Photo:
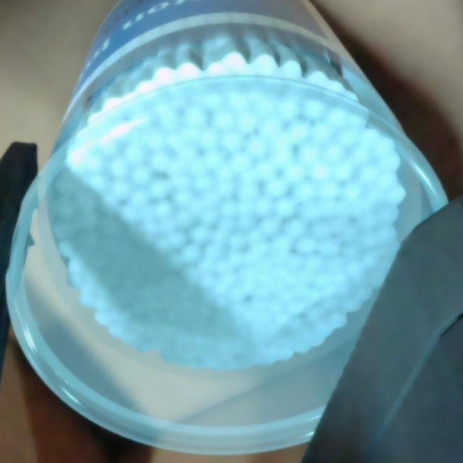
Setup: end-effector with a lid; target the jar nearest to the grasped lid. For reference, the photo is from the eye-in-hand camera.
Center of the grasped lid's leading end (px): (231, 289)
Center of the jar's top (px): (229, 235)
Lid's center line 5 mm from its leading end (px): (233, 306)
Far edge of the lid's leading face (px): (249, 433)
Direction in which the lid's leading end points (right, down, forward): [-0.03, -0.63, 0.77]
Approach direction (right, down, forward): [-0.02, -0.58, 0.82]
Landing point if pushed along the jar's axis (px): (226, 249)
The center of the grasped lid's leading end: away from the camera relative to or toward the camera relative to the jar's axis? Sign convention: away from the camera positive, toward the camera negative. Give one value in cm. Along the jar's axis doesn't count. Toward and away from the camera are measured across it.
+0.3
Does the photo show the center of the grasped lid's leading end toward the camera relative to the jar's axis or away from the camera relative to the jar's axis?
Away
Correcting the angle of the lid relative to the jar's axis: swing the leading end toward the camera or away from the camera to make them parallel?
Away
